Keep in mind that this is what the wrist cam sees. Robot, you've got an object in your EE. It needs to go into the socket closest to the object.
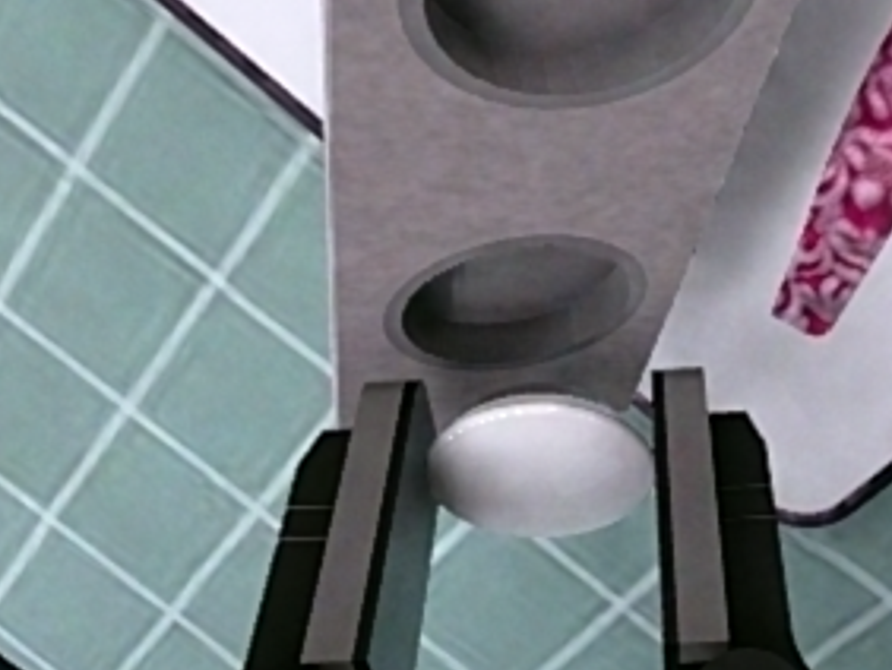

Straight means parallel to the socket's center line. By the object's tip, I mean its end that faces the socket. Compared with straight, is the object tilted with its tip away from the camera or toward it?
It's tilted with its tip away from the camera.

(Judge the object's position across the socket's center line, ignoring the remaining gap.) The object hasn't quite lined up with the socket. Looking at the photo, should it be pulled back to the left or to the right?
It should be pulled back to the left.

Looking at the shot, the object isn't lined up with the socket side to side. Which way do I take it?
Left

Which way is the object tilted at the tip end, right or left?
Right

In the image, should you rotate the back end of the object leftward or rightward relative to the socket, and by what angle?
Rightward, 10°

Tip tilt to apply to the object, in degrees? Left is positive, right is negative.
+10°

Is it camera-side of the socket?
No.
